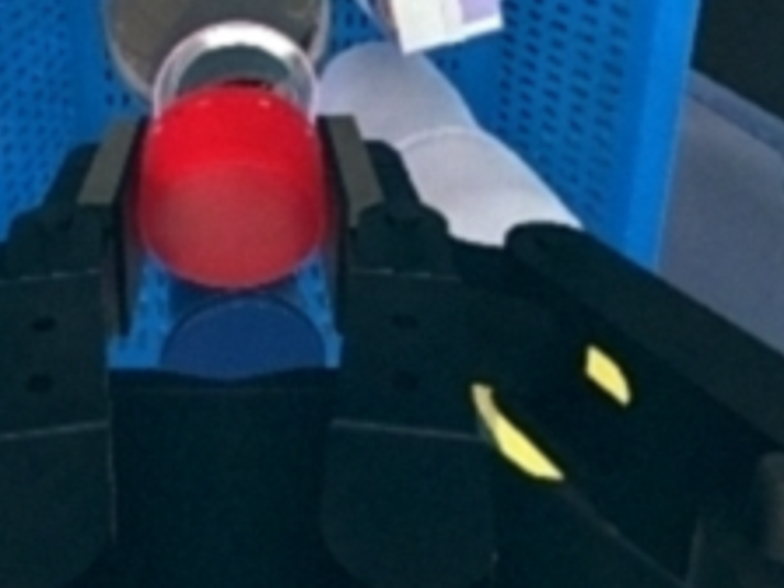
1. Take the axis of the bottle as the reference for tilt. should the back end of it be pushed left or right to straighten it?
right
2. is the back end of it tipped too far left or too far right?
left
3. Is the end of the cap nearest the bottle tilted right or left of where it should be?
right
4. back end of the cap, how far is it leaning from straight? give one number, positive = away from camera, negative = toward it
+14.1°
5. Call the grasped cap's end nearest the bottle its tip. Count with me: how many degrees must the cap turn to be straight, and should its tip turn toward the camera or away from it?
14.1 degrees, away from the camera.
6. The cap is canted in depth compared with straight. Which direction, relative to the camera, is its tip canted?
Toward the camera
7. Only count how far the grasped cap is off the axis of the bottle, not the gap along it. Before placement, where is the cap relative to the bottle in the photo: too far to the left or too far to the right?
It's too far to the left.
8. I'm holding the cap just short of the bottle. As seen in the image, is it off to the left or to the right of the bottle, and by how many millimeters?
To the left, 3 mm
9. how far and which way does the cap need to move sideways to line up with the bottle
3 mm right
